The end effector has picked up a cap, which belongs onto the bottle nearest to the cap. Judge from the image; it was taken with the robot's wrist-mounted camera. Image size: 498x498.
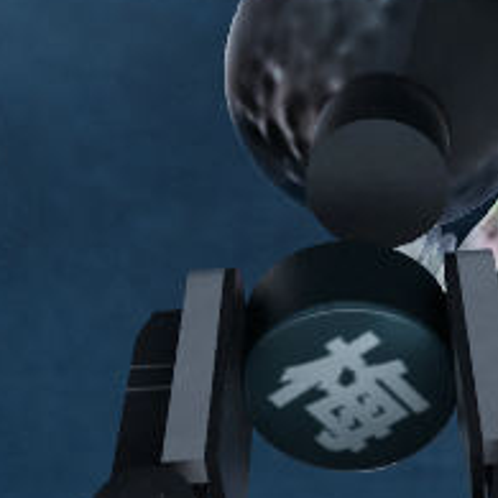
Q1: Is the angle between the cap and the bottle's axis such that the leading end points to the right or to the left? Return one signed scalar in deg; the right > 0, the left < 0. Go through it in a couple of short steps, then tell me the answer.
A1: Leading end at (348, 324)
10 mm back along its center line: (348, 369)
If it were straight, that would be at (343, 362)
The difference has a component of 5.9 px to the right
At about 7.29 px/mm, that's 5.9 / 7.29 = 0.8 mm
Its tail end leans asin(0.8 / 10) = 5° that way, so its leading end points to the left
Answer: -5
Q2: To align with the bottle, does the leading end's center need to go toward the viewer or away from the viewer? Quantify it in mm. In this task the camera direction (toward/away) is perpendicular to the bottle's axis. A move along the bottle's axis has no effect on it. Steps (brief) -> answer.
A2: Leading end at (348, 324), bottle at (376, 185)
Gap along the axis ≈ 35.1 mm
Pushed straight on, it lands at (360, 214)
Its miss has a component of 30.8 px away from the viewer
Scale that way ≈ 5.38 px/mm
Offset = 30.8 / 5.38 = 5.7 mm
Answer: Toward, 5.7 mm
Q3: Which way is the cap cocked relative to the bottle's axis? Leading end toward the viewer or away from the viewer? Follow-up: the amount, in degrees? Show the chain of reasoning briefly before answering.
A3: Leading end at (348, 324)
10 mm back along its center line: (348, 369)
If it were straight, that would be at (343, 362)
The difference has a component of 6.9 px away from the viewer
At about 6.18 px/mm, that's 6.9 / 6.18 = 1.1 mm
Its tail end leans asin(1.1 / 10) = 6° that way, so its leading end points toward the viewer
Answer: Toward, 6°
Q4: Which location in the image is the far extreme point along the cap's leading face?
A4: (339, 403)
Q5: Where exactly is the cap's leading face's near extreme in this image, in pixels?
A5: (357, 239)
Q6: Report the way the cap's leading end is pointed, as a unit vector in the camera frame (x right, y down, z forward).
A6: [0.01, -0.50, 0.86]
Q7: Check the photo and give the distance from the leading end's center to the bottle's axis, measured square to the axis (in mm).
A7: 6.1 mm
